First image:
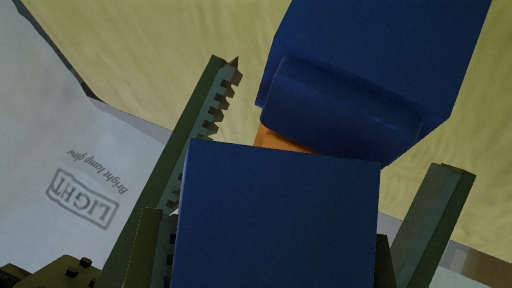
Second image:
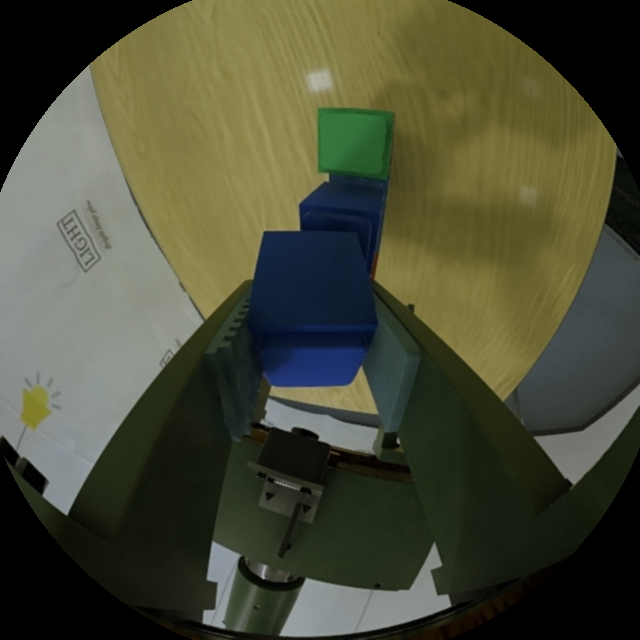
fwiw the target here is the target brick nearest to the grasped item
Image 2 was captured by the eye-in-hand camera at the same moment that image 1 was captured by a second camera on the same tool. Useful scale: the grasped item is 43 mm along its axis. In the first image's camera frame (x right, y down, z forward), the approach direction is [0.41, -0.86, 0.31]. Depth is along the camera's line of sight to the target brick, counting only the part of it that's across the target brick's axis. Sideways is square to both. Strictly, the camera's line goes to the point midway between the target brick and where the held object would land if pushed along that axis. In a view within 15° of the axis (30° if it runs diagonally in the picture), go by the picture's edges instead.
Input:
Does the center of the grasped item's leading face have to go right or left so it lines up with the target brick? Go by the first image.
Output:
Right

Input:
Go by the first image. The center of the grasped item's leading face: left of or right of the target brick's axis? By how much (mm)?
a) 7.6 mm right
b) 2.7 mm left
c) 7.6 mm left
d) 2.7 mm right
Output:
c

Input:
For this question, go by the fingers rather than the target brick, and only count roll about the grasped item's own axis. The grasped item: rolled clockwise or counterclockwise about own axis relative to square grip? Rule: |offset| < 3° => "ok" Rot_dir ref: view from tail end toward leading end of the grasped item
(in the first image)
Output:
ok

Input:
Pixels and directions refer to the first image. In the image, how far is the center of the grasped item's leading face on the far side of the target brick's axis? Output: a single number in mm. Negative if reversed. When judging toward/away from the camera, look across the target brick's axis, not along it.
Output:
2.9

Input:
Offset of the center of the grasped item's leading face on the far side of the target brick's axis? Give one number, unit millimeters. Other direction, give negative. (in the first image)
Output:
2.9

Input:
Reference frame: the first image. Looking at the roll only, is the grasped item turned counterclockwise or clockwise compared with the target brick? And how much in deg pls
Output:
4.3° clockwise

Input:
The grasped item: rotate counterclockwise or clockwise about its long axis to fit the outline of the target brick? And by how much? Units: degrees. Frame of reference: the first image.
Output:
4.3° counterclockwise

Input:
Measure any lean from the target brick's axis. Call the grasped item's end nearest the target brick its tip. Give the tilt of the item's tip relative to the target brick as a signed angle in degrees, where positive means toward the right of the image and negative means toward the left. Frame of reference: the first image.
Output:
-18.5°

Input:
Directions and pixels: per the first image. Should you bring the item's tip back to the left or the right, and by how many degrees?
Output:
The right, 18.5°

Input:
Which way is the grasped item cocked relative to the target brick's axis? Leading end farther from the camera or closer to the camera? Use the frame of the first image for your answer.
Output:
Closer

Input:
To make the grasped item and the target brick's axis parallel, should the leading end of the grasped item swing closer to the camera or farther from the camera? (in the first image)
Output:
Farther
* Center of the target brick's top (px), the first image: [329, 131]
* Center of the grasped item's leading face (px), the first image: [270, 163]
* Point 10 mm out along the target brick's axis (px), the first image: [308, 178]
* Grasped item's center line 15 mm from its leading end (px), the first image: [262, 243]
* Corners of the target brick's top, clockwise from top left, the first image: [273, 72], [422, 140], [373, 178], [256, 124]
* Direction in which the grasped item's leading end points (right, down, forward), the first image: [0.10, -0.98, 0.18]
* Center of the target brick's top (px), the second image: [333, 248]
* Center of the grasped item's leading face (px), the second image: [309, 265]
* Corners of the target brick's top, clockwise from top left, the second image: [300, 214], [371, 223], [363, 281], [303, 270]
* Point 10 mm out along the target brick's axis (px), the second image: [327, 261]
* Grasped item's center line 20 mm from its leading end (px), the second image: [310, 305]
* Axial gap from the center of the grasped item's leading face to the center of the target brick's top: 9.5 mm
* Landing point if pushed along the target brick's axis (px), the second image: [316, 252]
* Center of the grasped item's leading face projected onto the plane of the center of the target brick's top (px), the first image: [290, 120]
